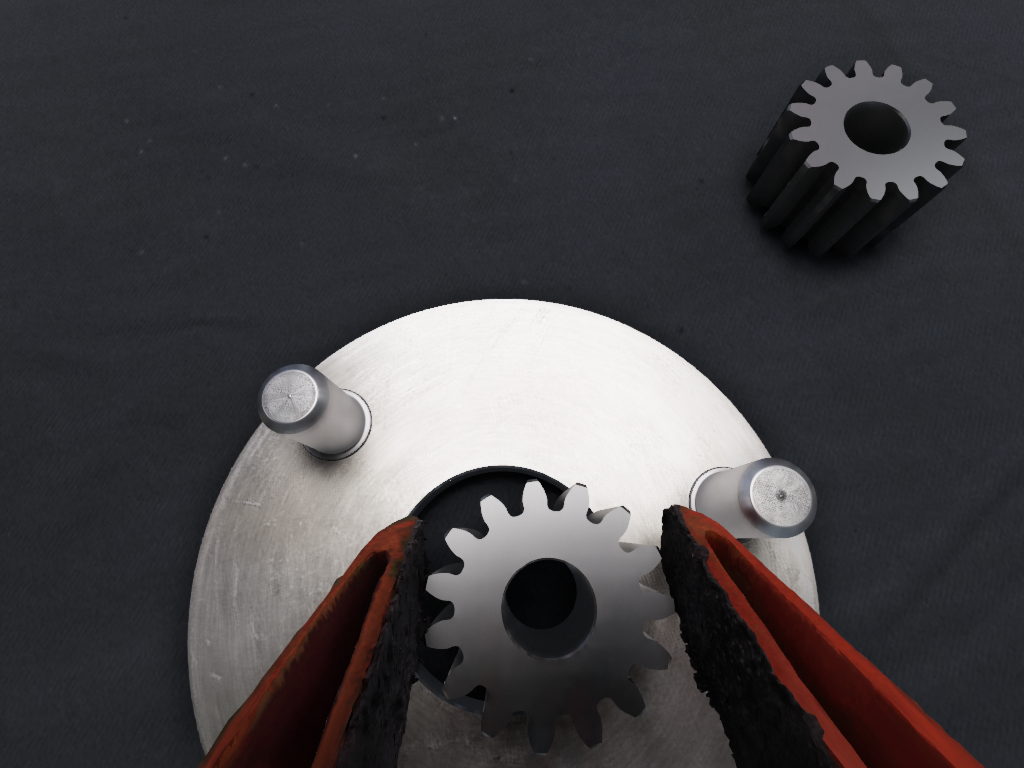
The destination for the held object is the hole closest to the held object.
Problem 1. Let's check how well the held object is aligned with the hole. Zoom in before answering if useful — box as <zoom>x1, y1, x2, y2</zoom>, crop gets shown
<zoom>200, 248, 720, 768</zoom>
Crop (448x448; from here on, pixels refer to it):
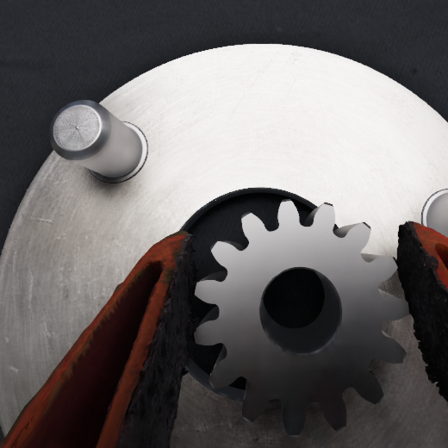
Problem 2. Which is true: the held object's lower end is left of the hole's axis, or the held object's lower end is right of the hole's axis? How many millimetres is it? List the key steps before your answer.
Leading end at [293, 294], hole at [259, 288]
Gap along the axis ≈ 2.8 mm
Pushed straight in, it lands at [293, 293]
Its miss has a component of 33.9 px right
Scale that way ≈ 3.93 px/mm
Offset = 33.9 / 3.93 = 8.6 mm
So: right, 8.6 mm
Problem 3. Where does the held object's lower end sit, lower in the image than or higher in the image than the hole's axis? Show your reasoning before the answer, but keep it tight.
Leading end at [293, 294], hole at [259, 288]
Gap along the axis ≈ 2.8 mm
Pushed straight in, it lands at [293, 293]
Its miss has a component of 5.4 px down in the image
Scale that way ≈ 4.21 px/mm
Offset = 5.4 / 4.21 = 1.3 mm
So: lower
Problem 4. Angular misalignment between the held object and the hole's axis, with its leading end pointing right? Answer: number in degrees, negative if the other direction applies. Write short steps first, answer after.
Leading end at [293, 294]
20 mm back along its center line: [298, 306]
If it were straight, that would be at [297, 304]
The difference has a component of 1.8 px right
At about 4.9 px/mm, that's 1.8 / 4.9 = 0.4 mm
Its back end leans asin(0.4 / 20) = 1° that way, so its leading end points left
So: -1
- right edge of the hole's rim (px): [359, 288]
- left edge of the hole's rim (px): [160, 288]
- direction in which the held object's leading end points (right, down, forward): [0.00, 0.27, 0.96]
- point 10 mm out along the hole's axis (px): [257, 291]
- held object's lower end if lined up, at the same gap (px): [258, 289]
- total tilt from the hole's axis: 1°
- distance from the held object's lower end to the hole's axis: 8.7 mm
